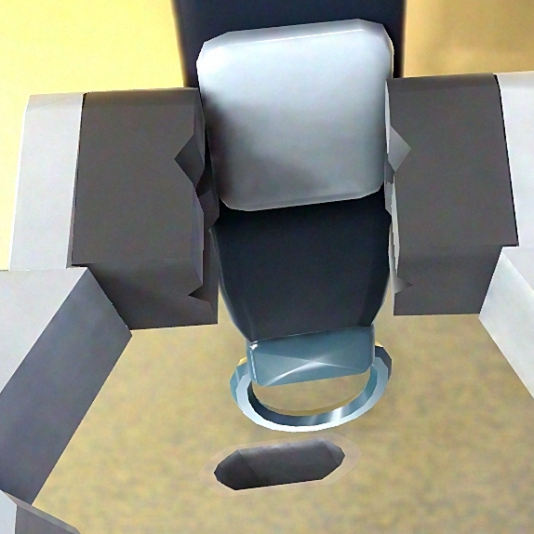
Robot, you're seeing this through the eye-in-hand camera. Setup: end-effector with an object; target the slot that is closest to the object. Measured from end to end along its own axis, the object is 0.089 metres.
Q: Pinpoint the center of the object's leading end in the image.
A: (314, 425)

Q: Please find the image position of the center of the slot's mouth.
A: (278, 464)

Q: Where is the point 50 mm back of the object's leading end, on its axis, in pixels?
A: (300, 187)

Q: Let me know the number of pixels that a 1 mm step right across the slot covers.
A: 6.1

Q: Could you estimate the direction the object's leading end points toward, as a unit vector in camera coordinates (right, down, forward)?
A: [0.00, 0.66, 0.75]

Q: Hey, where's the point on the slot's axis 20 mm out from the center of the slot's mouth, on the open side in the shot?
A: (237, 405)

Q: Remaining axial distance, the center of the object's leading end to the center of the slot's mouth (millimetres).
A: 21.9 mm

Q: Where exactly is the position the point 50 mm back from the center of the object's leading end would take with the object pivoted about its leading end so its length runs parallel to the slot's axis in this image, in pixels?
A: (181, 205)

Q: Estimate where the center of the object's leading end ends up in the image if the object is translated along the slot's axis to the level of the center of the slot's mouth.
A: (353, 489)

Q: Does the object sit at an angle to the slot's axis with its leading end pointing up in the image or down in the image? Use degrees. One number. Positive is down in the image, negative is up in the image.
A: 1

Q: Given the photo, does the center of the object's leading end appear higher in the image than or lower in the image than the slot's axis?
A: lower

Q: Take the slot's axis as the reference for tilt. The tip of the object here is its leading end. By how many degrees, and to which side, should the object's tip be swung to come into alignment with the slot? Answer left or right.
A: 14 degrees, right

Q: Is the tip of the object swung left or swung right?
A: It's swung left.

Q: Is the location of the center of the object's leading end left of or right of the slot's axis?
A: right

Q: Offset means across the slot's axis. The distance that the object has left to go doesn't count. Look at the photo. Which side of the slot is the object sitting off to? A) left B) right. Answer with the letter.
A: B
